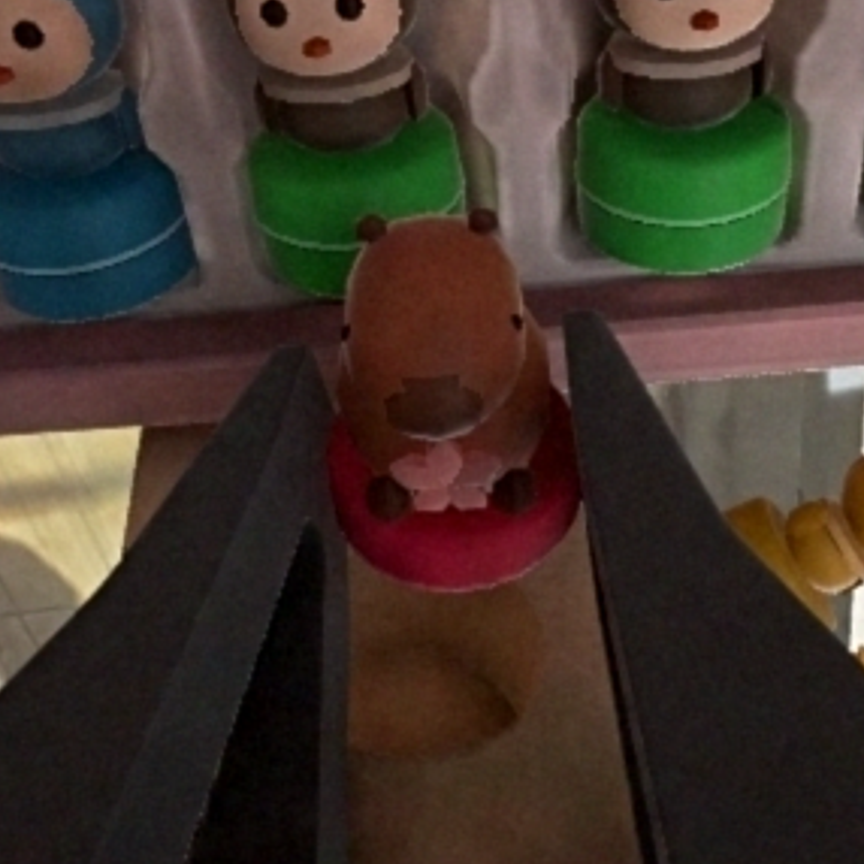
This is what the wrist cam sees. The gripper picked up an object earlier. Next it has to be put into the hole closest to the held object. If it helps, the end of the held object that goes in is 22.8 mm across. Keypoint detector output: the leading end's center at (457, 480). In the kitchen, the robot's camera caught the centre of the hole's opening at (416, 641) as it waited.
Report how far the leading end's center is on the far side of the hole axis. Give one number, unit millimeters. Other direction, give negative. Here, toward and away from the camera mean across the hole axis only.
0.3
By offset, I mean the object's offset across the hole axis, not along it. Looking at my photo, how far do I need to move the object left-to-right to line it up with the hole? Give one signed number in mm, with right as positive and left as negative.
-2.5 mm
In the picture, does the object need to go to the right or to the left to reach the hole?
It needs to go to the left.
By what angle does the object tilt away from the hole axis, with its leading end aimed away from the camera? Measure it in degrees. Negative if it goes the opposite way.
11.0
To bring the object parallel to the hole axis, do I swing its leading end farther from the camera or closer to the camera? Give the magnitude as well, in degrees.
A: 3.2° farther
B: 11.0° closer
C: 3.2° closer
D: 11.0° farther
B
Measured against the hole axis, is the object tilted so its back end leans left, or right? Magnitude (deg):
Left, 7.9°
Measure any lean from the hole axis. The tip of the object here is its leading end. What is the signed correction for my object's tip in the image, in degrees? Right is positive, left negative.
-7.9°
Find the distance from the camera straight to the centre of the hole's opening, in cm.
12.6 cm
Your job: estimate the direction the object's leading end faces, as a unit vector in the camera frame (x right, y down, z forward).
[0.05, 0.67, 0.74]
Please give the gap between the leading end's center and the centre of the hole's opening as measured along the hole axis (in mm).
23.0 mm
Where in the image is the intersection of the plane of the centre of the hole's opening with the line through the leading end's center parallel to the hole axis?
(440, 641)
